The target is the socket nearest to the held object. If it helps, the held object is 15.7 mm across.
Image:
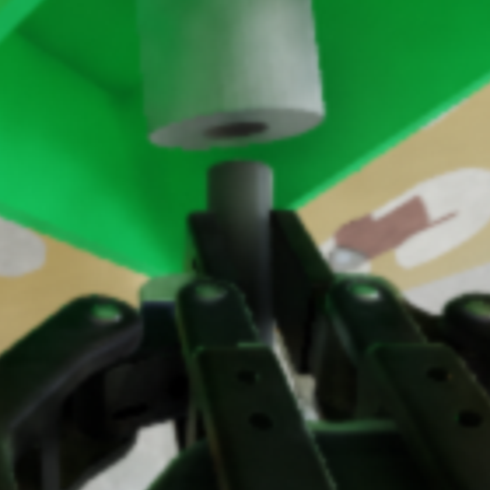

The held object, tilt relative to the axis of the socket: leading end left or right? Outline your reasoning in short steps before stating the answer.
Leading end at (238,166)
20 mm back along its center line: (239,247)
If it were straight, that would be at (246,247)
The difference has a component of 7.0 px left
At about 4.23 px/mm, that's 7.0 / 4.23 = 1.7 mm
Its tail end leans asin(1.7 / 20) = 5° that way, so its leading end points right
=> right
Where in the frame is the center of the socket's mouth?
(234,130)
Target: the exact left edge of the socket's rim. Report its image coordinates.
(199,134)
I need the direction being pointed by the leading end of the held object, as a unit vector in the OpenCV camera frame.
[0.01, -0.98, 0.18]
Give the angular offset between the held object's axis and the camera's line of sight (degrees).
76
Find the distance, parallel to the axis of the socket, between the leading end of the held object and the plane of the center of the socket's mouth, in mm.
8.3 mm
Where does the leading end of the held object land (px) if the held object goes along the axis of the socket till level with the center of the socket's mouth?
(234,132)
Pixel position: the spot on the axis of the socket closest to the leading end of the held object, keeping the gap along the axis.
(237,164)
